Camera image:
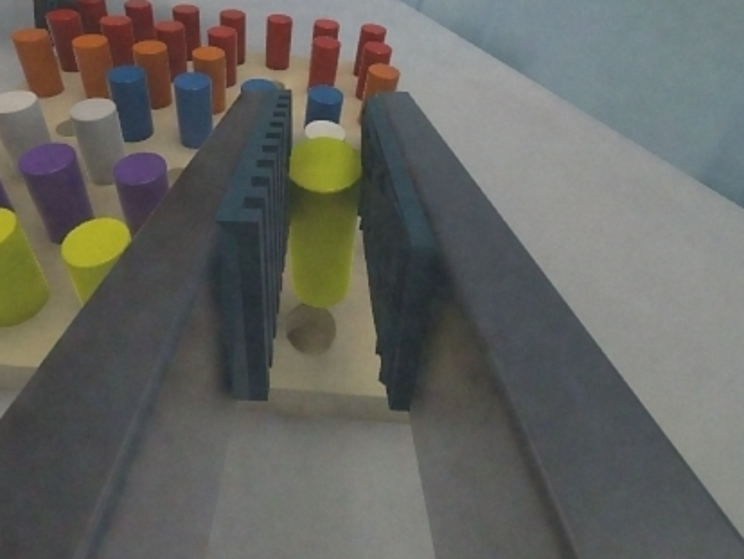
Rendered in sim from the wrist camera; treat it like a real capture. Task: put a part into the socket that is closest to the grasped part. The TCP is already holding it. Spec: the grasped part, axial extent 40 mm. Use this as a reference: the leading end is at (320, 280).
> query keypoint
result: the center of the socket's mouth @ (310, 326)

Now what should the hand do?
Swing the part's upper end 5 degrees to the right and 6 degrees further from the camera, pivoting on its leading end. Then push it straight in.
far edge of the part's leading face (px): (325, 254)
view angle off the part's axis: 30 degrees
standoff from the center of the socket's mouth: 21.4 mm
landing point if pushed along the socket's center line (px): (311, 326)
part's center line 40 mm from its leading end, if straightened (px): (345, 151)
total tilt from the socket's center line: 7 degrees
